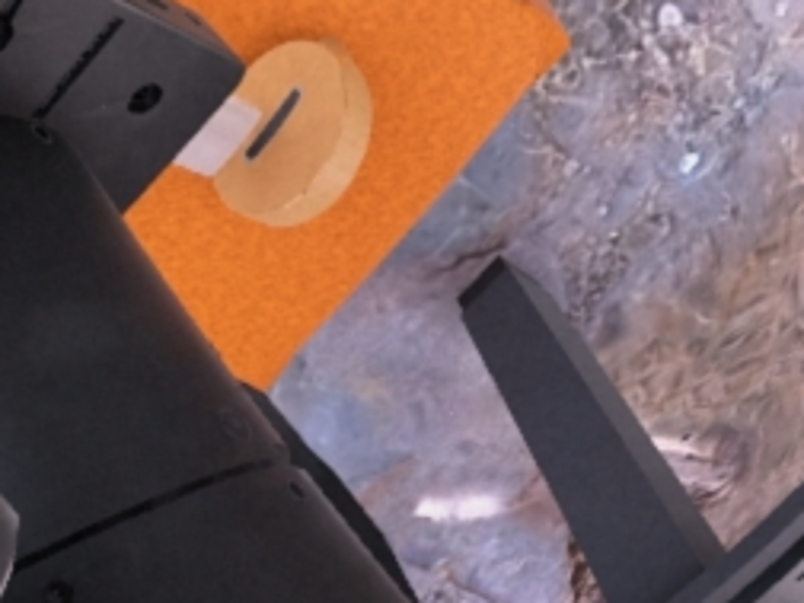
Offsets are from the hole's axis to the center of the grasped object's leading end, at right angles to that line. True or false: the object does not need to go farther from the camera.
False

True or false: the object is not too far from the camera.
True

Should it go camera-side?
No.

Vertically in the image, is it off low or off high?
Low

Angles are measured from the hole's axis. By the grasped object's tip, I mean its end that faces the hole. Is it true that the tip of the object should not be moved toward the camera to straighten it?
No

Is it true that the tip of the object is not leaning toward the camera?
Yes
